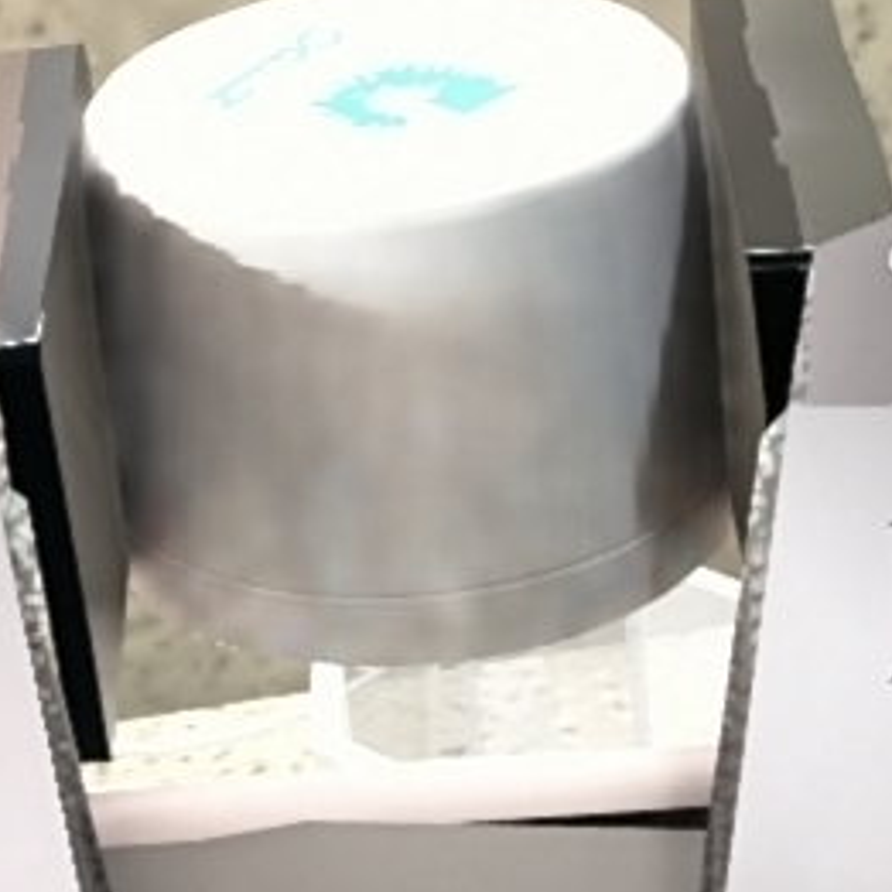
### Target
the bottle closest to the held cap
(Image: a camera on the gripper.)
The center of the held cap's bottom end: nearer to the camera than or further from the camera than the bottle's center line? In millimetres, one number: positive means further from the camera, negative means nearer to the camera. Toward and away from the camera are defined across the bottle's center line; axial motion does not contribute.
2
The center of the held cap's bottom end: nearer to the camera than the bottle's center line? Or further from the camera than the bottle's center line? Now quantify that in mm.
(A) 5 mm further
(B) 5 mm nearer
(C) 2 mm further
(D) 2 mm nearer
C
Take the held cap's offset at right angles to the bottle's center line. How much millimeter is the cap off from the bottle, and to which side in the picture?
6 mm to the left
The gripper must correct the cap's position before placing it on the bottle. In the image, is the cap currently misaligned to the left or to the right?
To the left
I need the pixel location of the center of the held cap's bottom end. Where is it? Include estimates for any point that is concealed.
[425, 503]
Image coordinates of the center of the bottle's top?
[554, 672]
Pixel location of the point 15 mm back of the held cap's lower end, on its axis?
[398, 238]
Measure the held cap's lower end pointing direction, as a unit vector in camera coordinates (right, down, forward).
[0.10, 0.87, 0.48]
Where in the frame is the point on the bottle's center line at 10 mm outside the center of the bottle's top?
[540, 504]
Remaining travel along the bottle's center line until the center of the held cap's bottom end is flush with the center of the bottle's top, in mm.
10 mm
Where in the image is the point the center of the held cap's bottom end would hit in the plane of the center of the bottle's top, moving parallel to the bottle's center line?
[442, 665]
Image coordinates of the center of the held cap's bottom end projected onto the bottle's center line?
[540, 509]
